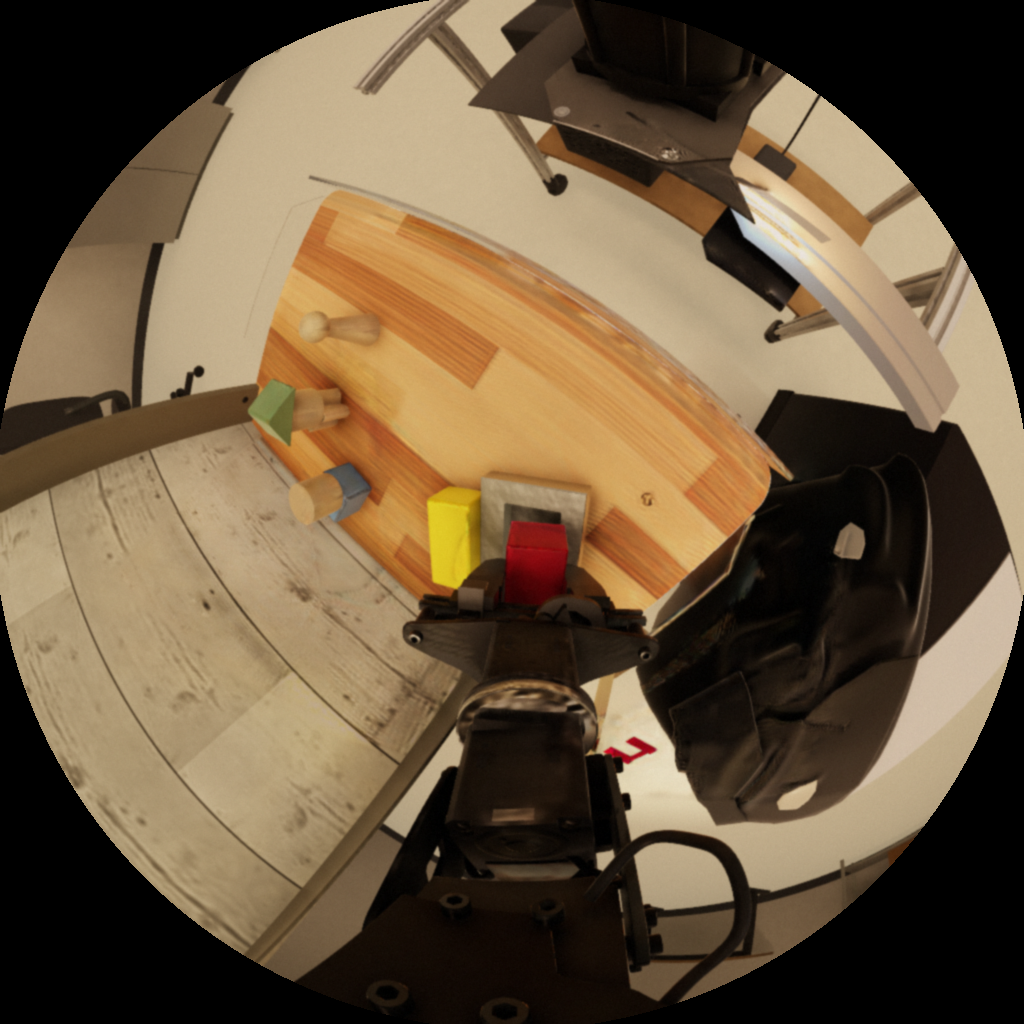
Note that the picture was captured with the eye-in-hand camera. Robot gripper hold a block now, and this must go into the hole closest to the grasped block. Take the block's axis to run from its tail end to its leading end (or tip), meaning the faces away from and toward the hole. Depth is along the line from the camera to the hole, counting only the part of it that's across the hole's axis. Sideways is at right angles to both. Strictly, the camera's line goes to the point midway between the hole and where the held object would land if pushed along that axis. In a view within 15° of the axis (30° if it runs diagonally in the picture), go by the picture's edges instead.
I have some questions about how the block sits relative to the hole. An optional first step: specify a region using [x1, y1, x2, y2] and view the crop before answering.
[450, 440, 660, 650]
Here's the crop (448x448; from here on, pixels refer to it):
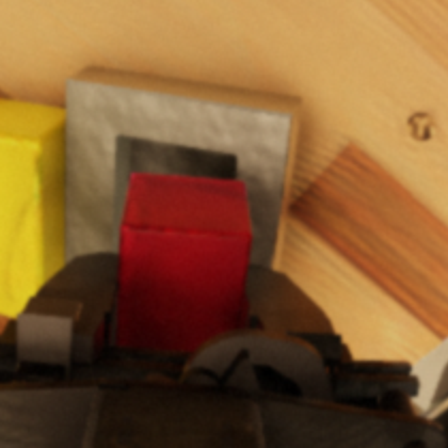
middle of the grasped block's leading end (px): [179, 278]
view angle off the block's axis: 31 deg
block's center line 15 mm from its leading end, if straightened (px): [161, 307]
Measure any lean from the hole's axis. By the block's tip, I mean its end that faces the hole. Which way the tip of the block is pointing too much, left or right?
It points too much to the left.
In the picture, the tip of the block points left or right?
left
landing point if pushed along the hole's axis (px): [189, 262]
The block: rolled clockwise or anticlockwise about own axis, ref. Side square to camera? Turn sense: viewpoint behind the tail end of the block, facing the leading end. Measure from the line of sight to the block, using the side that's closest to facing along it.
clockwise
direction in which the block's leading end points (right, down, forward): [0.08, -0.37, 0.93]
